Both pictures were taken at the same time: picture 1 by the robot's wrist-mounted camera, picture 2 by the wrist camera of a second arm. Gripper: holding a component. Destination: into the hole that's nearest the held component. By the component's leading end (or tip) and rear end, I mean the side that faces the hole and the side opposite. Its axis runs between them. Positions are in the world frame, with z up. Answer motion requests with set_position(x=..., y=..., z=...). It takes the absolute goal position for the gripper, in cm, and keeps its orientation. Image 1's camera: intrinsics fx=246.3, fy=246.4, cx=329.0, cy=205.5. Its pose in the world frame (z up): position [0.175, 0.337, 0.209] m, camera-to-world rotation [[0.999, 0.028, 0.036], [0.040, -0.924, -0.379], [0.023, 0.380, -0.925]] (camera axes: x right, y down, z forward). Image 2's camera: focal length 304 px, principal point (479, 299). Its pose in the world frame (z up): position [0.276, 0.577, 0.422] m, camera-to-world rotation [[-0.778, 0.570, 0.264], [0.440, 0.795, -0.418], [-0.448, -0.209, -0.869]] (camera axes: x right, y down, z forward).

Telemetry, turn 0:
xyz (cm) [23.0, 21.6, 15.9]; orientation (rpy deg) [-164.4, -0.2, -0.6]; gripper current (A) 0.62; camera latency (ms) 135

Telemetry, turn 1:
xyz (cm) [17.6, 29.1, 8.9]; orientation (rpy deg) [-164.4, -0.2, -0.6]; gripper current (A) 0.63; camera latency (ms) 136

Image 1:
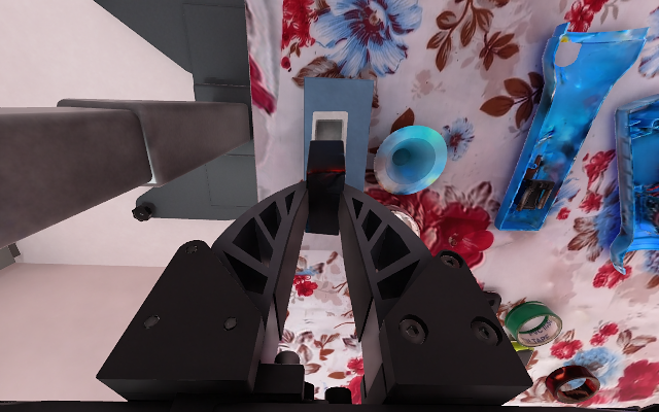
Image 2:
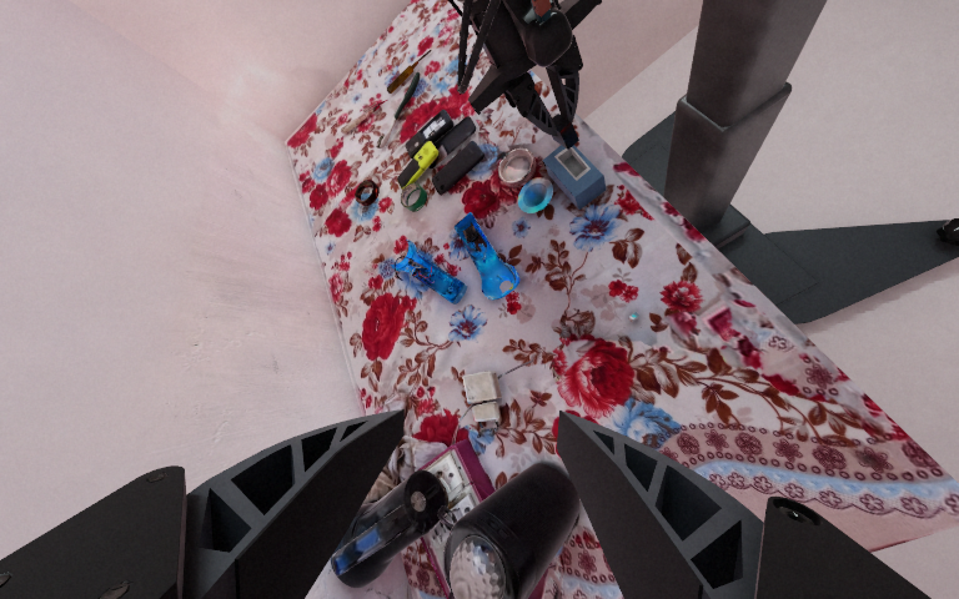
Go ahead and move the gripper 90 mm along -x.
set_position(x=8.6, y=29.1, z=8.9)
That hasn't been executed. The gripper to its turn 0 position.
set_position(x=23.0, y=21.6, z=15.9)
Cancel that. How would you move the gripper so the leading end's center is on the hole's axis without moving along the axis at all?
set_position(x=17.8, y=29.5, z=8.9)
